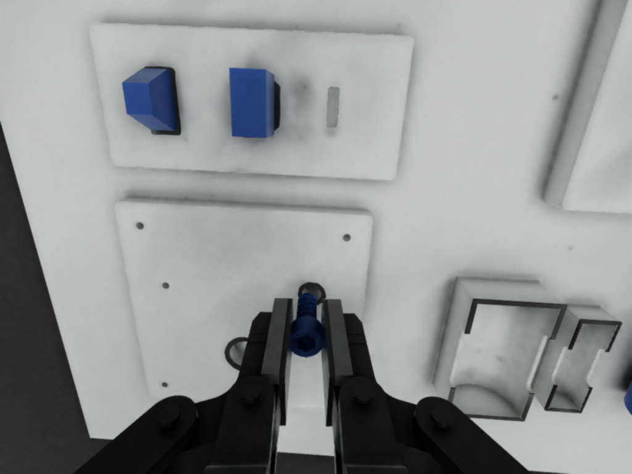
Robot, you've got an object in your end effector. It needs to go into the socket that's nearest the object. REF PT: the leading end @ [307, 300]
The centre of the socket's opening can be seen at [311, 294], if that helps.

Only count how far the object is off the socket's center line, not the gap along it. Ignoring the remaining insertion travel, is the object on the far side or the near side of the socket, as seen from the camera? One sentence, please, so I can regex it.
It is on the near side.
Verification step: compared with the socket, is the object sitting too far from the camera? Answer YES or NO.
NO
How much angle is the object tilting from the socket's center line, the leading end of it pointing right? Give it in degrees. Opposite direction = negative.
-3.5
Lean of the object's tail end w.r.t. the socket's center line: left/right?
right
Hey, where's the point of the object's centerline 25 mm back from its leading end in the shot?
[306, 337]
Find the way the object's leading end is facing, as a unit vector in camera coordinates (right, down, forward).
[-0.02, -0.38, 0.93]
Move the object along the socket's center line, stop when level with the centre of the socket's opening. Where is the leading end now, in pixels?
[308, 291]
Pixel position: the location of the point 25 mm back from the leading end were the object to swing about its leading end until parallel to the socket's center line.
[302, 336]
